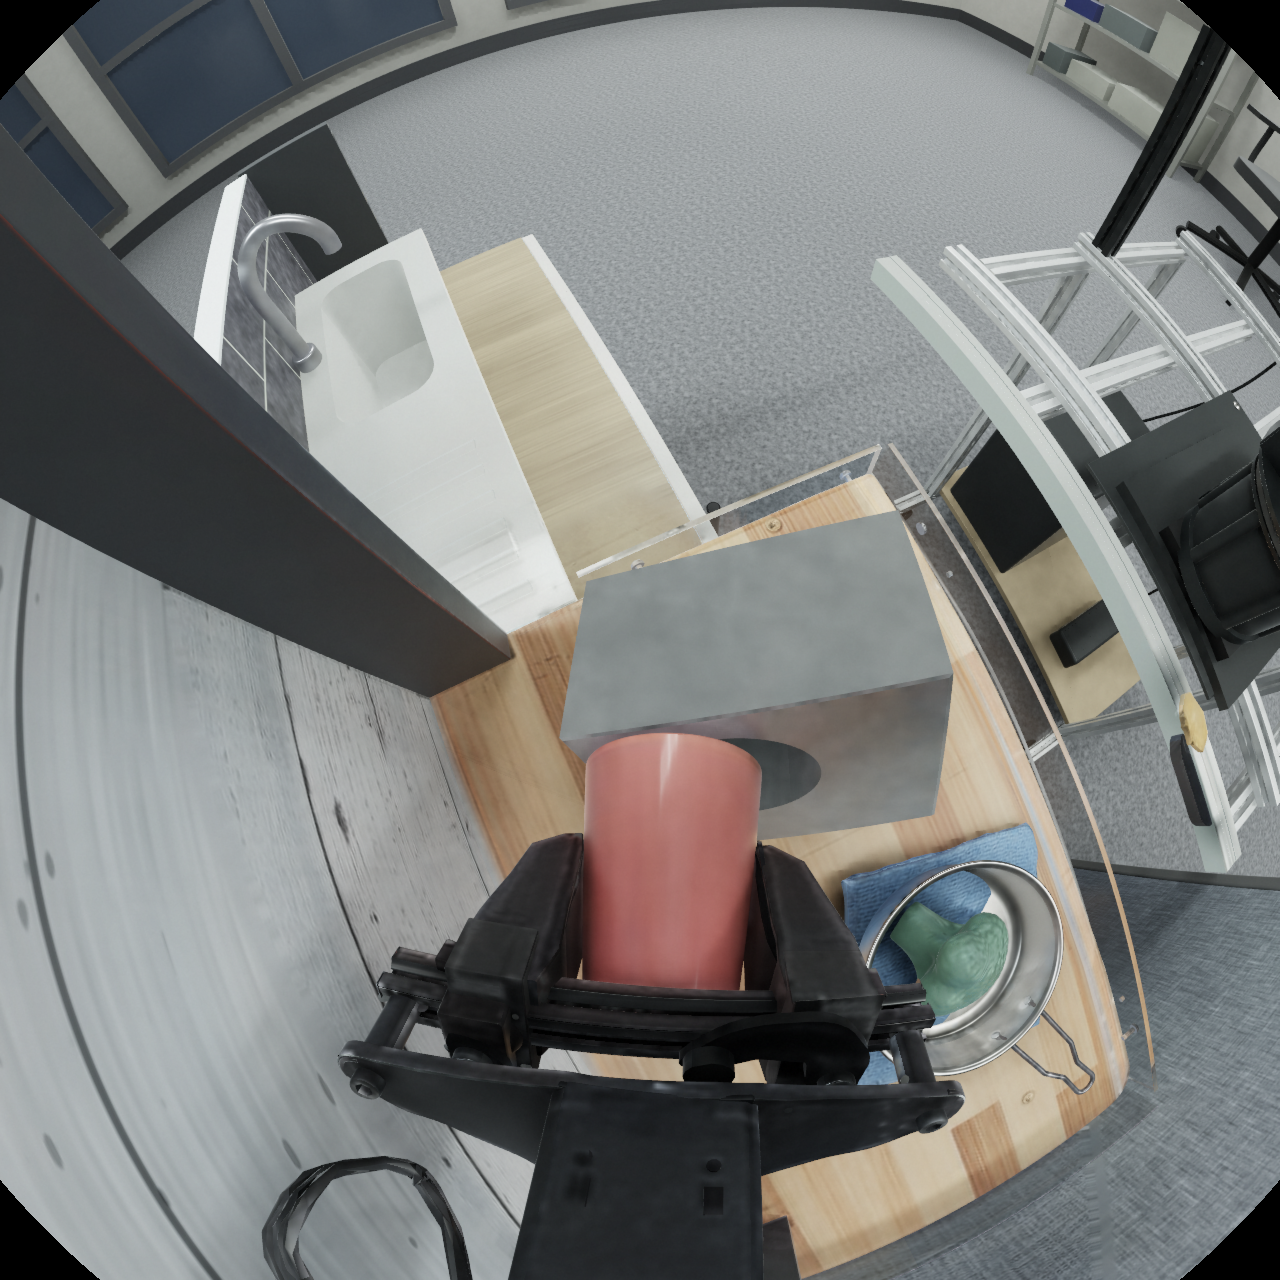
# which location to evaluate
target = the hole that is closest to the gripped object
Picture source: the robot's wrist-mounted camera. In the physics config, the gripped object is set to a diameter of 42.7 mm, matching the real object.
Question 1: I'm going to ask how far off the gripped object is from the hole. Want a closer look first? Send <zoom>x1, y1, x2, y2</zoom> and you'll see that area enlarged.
<zoom>440, 590, 900, 1050</zoom>
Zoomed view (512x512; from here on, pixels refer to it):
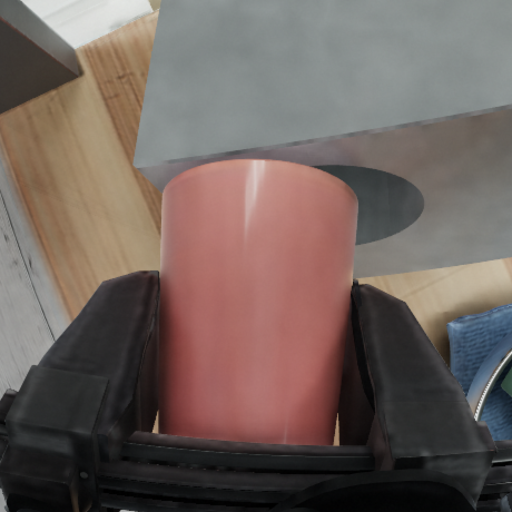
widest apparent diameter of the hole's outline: 195 px
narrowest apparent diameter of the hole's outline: 82 px
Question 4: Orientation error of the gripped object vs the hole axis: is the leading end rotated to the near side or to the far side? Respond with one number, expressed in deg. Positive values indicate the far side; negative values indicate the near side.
0
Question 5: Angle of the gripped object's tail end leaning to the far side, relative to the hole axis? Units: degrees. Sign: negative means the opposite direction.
0
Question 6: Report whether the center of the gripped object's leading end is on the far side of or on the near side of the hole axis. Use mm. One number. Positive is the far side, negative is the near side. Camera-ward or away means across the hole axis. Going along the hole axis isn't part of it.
-11
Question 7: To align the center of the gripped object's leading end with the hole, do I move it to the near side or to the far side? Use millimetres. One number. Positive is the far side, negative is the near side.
11
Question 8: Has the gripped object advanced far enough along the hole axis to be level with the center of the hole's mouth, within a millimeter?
no
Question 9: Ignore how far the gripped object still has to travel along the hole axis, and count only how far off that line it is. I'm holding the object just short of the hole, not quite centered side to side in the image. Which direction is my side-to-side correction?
Rightward.
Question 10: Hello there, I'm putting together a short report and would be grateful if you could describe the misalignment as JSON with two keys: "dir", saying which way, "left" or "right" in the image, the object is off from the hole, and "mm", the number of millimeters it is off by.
{"dir": "left", "mm": 15}
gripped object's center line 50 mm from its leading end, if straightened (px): [247, 437]
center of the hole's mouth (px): [326, 212]
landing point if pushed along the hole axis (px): [260, 191]
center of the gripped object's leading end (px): [260, 205]
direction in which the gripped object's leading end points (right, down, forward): [0.08, -0.78, 0.62]
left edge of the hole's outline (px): [229, 211]
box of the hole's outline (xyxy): [229, 165, 424, 248]
